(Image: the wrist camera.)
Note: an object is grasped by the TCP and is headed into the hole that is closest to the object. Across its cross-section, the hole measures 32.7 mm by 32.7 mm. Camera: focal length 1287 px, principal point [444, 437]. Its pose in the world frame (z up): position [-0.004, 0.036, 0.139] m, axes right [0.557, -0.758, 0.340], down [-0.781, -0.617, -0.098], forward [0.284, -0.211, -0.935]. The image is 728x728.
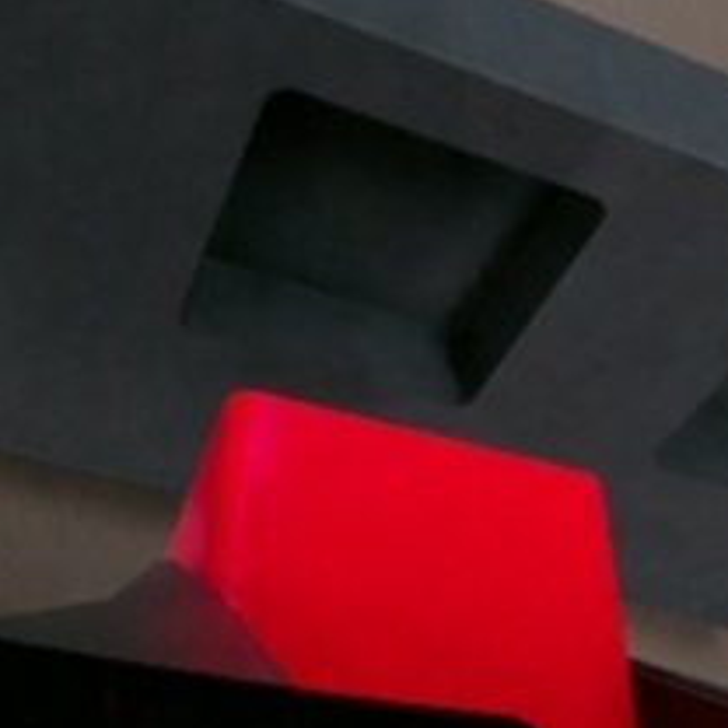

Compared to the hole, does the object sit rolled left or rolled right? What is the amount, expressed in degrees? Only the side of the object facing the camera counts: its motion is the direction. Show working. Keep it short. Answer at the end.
Across its leading end, its midline runs from [181, 511] to [529, 586]
Matched to the hole, that would run from [183, 507] to [526, 591]
So it's rolled about 2° left
Answer: Left, 2°
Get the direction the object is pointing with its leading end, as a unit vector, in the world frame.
[0.74, 0.33, -0.59]
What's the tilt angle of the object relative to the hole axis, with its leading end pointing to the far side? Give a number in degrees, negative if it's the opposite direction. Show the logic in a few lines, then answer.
Leading end at [362, 550]
10 mm back along its center line: [361, 652]
If it were straight, that would be at [356, 658]
The difference has a component of 6.2 px to the near side
At about 6.27 px/mm, that's 6.2 / 6.27 = 1.0 mm
Its tail end leans asin(1.0 / 10) = 6° that way, so its leading end points to the far side
Answer: +6
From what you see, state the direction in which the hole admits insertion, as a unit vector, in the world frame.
[0.79, 0.35, -0.50]
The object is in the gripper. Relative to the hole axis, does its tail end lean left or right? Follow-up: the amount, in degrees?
Right, 2°
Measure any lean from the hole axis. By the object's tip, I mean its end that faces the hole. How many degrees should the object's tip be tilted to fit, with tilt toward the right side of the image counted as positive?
2°
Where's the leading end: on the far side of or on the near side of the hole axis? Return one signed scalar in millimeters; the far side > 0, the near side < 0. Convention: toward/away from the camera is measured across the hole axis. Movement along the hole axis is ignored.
+1.8
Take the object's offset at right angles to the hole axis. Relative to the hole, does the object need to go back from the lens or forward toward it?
Forward toward the lens, 1.8 mm.
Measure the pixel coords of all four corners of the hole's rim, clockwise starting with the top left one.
[272, 81], [614, 204], [465, 411], [172, 326]
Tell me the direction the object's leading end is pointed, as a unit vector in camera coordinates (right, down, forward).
[-0.04, -0.72, 0.69]
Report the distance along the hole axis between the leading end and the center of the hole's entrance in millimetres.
31.3 mm
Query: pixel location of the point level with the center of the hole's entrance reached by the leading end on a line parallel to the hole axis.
[377, 281]
